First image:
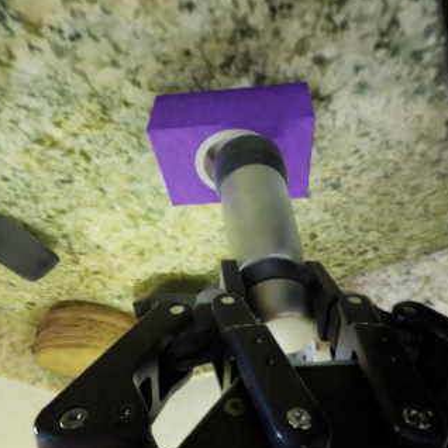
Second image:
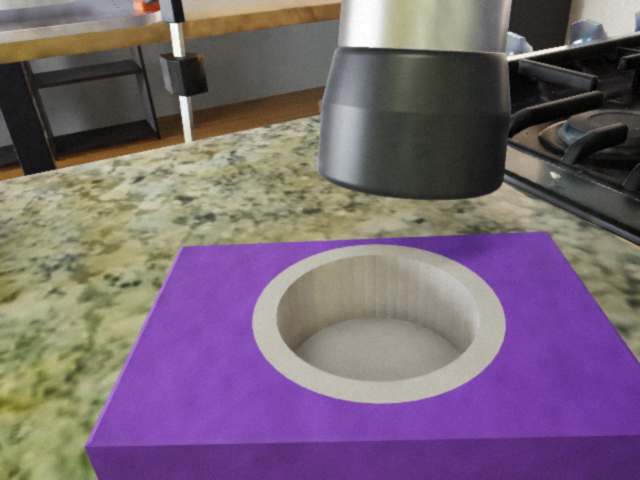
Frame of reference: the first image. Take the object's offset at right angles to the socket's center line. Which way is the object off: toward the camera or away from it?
Toward the camera, 22.4 mm.
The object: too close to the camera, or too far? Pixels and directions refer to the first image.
Too close
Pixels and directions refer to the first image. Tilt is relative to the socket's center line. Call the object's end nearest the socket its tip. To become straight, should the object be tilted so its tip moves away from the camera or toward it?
It should be tilted so its tip moves toward the camera.
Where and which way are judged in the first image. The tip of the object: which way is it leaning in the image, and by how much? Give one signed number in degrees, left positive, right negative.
5°
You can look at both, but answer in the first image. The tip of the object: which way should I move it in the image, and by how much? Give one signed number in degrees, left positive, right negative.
-5°
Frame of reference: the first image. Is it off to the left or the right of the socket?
right
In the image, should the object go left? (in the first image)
Yes
